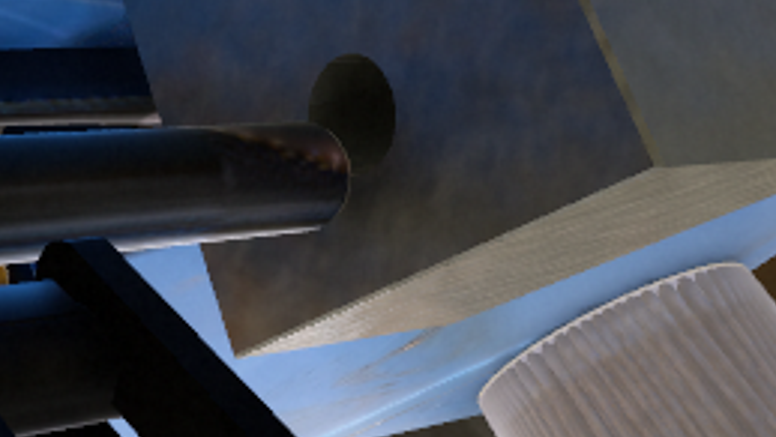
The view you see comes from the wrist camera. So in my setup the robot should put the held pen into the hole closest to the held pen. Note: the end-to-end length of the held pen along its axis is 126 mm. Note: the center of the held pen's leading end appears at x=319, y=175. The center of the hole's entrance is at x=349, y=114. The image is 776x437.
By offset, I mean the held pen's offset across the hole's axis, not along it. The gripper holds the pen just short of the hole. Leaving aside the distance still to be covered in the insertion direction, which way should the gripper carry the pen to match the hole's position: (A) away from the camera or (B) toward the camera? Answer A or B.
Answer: B
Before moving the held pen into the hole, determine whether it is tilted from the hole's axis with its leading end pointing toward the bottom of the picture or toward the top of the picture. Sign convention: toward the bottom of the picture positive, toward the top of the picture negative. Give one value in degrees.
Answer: 1
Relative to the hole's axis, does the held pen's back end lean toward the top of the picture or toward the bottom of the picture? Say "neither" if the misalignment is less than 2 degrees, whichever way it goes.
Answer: neither
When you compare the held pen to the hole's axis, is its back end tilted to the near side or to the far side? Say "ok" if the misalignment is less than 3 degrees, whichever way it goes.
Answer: ok
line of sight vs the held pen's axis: 44 degrees
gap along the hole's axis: 2.4 mm
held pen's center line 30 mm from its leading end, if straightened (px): x=82, y=191
